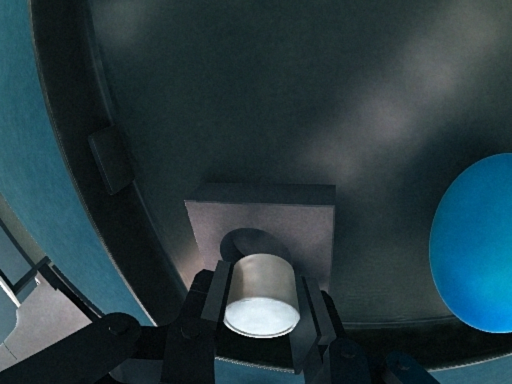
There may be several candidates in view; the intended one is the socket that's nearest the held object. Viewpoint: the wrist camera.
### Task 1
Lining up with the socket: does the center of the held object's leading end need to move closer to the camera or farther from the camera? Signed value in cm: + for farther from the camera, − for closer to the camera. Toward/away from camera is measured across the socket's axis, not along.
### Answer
-0.2

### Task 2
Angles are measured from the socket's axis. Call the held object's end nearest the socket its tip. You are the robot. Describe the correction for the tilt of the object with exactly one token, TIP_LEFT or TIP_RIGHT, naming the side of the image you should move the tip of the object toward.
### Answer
TIP_RIGHT

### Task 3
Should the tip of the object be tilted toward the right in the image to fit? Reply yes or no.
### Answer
yes

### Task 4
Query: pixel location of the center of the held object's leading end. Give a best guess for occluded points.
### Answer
[263, 275]

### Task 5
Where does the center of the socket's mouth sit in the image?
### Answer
[254, 258]

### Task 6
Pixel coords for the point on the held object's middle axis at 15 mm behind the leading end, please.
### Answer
[261, 302]

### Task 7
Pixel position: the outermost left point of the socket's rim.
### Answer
[220, 244]

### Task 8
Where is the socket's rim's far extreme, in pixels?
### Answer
[246, 280]

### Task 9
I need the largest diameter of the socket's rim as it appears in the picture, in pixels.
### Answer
75

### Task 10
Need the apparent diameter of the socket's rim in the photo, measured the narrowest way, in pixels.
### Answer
52

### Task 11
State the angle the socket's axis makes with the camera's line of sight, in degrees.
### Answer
47

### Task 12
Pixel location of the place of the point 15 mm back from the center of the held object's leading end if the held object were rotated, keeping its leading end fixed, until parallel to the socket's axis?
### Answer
[253, 301]

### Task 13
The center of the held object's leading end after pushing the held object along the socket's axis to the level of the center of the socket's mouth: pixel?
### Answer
[266, 266]
